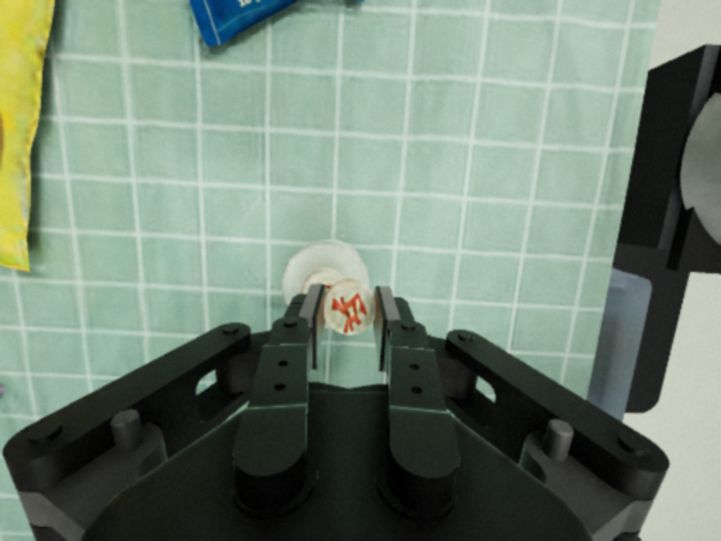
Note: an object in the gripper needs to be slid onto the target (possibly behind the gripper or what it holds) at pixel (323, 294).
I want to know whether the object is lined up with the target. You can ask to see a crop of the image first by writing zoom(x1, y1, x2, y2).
zoom(230, 240, 420, 430)
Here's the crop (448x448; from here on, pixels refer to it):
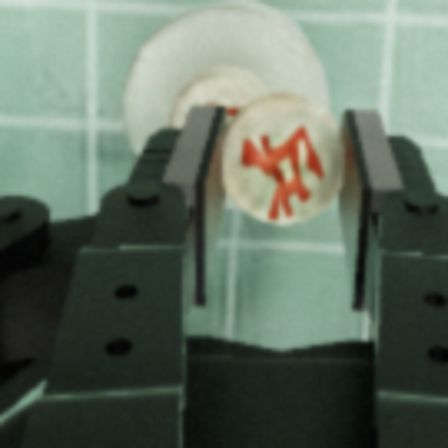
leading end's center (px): [283, 150]
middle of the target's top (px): [220, 129]
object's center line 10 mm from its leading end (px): [283, 164]
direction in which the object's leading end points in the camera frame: [-0.03, -0.16, 0.99]
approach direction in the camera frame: [0.00, -0.19, 0.98]

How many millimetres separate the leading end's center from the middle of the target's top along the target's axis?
Hard to tell from this far: probably 23 to 43 mm. A closer look would settle it.
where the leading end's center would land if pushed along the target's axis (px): [286, 116]
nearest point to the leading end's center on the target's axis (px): [205, 165]

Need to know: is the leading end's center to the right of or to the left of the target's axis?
right

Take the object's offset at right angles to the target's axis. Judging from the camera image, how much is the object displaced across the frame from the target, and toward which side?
14.7 mm toward the right

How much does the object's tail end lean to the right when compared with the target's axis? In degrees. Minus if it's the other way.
+1

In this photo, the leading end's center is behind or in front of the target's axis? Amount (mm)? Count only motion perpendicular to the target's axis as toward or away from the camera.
in front, 7.0 mm
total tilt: 2°
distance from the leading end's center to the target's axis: 16.2 mm
